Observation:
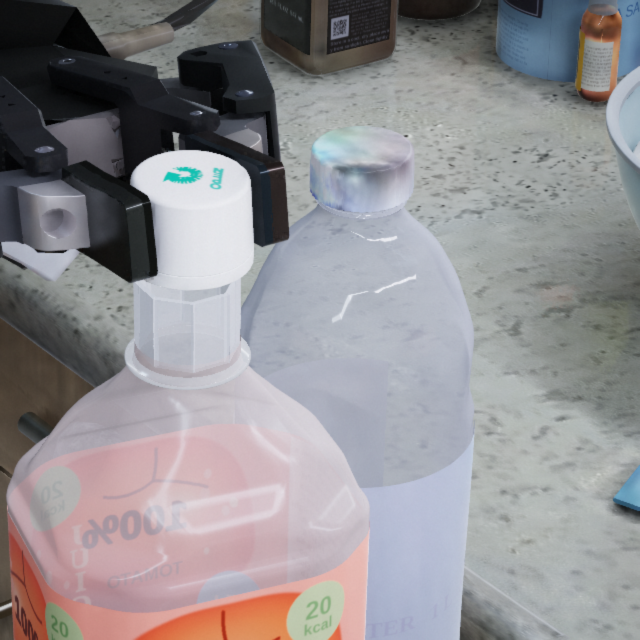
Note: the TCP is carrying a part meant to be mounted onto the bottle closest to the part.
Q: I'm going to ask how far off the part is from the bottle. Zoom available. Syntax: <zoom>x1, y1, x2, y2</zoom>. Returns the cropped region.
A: <zoom>130, 140, 340, 350</zoom>
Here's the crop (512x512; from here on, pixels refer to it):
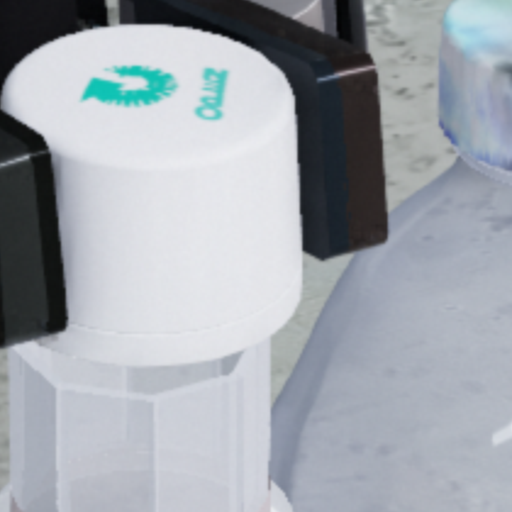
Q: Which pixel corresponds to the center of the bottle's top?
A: (139, 337)
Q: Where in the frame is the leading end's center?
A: (143, 286)
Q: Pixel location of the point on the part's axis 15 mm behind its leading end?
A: (146, 159)
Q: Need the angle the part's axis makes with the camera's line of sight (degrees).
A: 59
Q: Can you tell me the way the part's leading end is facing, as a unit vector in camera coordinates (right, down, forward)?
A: [-0.05, 0.85, 0.53]
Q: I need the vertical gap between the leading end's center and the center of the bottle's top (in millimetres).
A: 7.0
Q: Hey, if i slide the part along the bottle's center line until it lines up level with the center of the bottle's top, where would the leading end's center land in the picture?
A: (144, 345)
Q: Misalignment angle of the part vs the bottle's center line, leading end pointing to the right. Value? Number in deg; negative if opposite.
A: -1
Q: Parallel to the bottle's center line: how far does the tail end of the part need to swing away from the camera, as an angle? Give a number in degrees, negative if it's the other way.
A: 2
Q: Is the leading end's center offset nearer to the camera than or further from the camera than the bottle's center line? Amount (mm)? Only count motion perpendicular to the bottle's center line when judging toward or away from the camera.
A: 1.8 mm nearer
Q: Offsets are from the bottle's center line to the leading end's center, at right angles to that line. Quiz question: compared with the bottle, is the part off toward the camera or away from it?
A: Toward it
